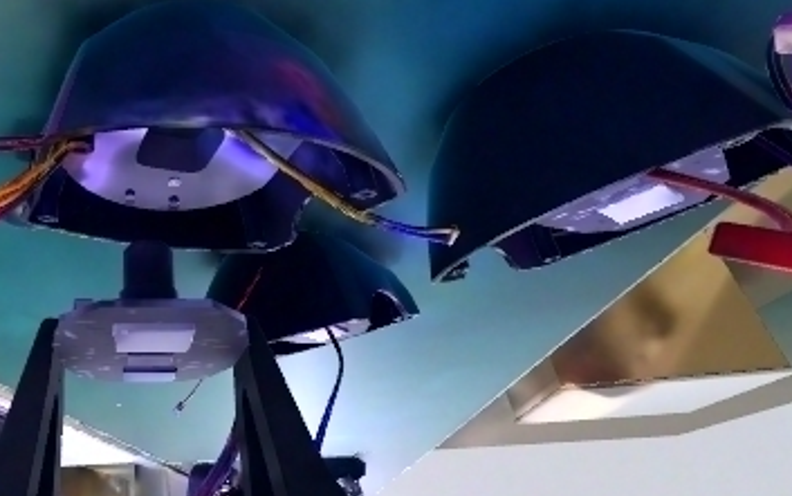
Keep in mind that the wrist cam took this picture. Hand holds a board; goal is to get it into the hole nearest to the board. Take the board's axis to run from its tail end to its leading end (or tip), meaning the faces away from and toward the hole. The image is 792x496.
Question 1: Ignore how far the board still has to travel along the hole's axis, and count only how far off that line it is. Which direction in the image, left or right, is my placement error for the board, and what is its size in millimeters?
Left, 9.5 mm
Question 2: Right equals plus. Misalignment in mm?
-9.5 mm
